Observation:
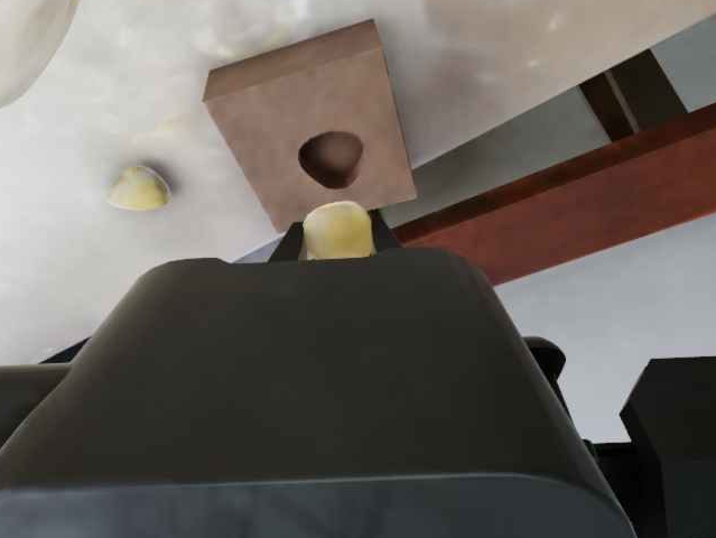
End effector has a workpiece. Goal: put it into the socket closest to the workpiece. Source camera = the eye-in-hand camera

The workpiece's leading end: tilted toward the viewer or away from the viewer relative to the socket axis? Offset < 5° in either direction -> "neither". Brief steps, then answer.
If it were straight, the workpiece would be seen about 47° from end-on
It's seen about 35° from end-on
Its back end leans 47 - 35 = 12° toward the viewer, so its leading end points away from the viewer
So: away
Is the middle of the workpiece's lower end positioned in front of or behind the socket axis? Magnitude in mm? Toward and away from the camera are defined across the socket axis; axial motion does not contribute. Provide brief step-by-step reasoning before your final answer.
Leading end at (341, 229), socket at (334, 161)
Gap along the axis ≈ 32.7 mm
Pushed straight in, it lands at (334, 171)
Its miss has a component of 9.9 px away from the viewer
Scale that way ≈ 1.91 px/mm
Offset = 9.9 / 1.91 = 5.2 mm
So: behind, 5.2 mm
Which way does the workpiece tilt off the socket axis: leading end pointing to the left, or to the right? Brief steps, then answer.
Leading end at (341, 229)
10 mm back along its center line: (341, 246)
If it were straight, that would be at (343, 251)
The difference has a component of 1.3 px to the left
At about 2.92 px/mm, that's 1.3 / 2.92 = 0.4 mm
Its back end leans asin(0.4 / 10) = 2° that way, so its leading end points to the right
So: right
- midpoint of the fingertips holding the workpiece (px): (333, 230)
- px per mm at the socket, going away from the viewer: 1.9
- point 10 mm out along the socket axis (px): (336, 177)
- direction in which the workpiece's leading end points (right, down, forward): [-0.01, -0.52, 0.85]
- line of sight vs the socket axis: 39°
